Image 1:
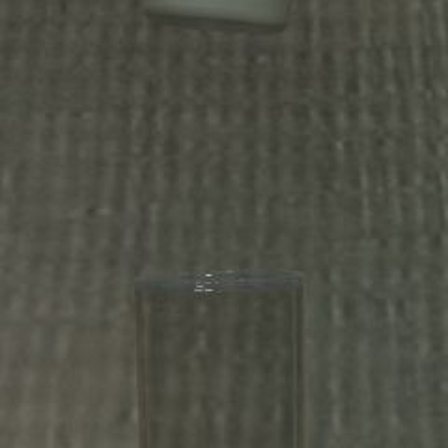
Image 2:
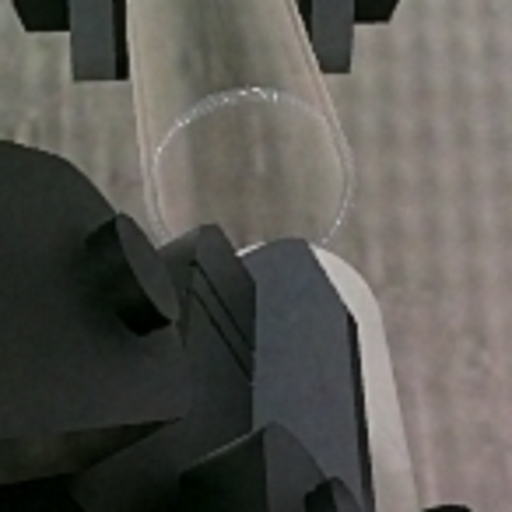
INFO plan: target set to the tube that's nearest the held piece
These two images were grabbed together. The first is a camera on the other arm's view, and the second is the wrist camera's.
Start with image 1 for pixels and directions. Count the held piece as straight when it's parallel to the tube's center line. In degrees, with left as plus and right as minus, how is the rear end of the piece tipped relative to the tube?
-7°
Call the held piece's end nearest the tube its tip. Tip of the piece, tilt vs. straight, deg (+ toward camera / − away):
-3°
